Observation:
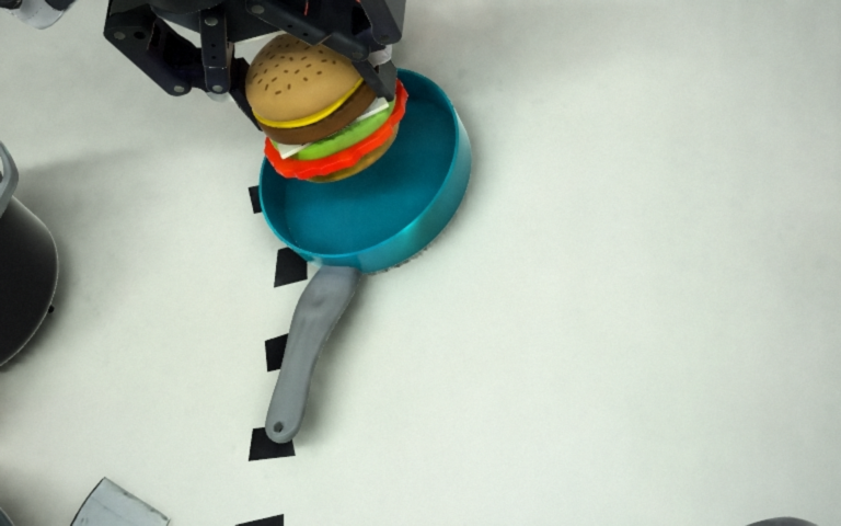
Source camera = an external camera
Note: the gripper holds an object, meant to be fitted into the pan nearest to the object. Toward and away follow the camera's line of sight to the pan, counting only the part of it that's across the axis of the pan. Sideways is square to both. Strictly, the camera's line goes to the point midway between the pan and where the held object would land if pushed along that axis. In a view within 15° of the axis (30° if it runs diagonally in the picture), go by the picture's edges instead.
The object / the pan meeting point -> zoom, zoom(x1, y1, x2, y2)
zoom(240, 0, 620, 380)
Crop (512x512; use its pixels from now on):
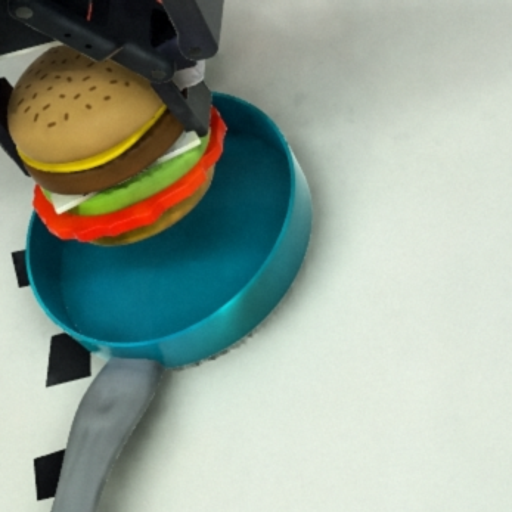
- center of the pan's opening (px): (157, 215)
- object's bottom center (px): (144, 193)
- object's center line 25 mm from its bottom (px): (116, 145)
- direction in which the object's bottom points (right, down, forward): [0.40, 0.69, 0.61]
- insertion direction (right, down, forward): [0.40, 0.47, 0.78]
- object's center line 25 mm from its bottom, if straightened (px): (115, 159)
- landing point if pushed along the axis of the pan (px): (160, 213)
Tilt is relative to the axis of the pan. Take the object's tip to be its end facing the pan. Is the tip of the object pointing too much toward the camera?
Yes
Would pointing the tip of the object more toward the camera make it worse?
Yes
